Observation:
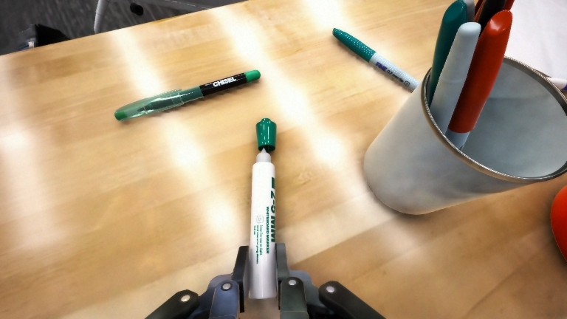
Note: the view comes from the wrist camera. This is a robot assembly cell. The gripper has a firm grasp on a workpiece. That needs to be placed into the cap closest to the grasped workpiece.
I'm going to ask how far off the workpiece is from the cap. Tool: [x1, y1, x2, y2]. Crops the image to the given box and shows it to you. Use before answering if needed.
[220, 110, 320, 210]
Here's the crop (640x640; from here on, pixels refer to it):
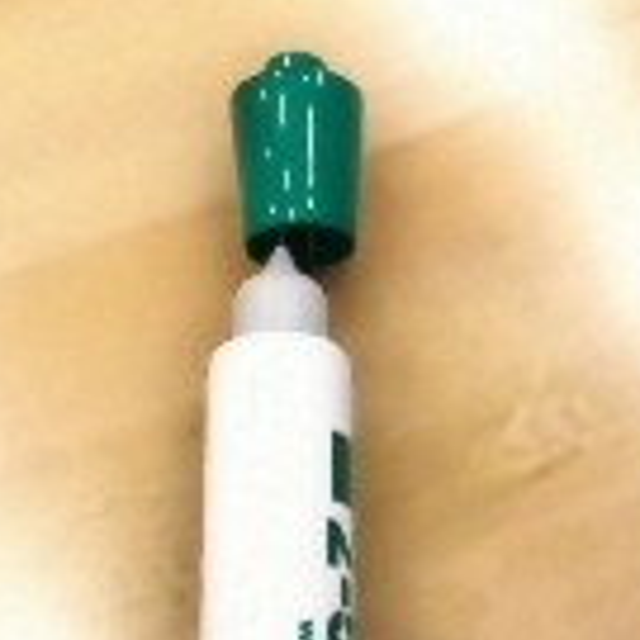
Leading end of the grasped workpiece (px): (280, 246)
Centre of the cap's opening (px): (300, 247)
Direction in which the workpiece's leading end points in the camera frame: [-0.03, -0.92, 0.40]
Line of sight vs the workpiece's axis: 63.8°
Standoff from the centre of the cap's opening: 0.6 mm
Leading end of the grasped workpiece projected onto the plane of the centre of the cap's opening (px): (280, 242)
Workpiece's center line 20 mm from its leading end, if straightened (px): (283, 393)
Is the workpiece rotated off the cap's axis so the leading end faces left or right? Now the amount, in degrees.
1.4° right
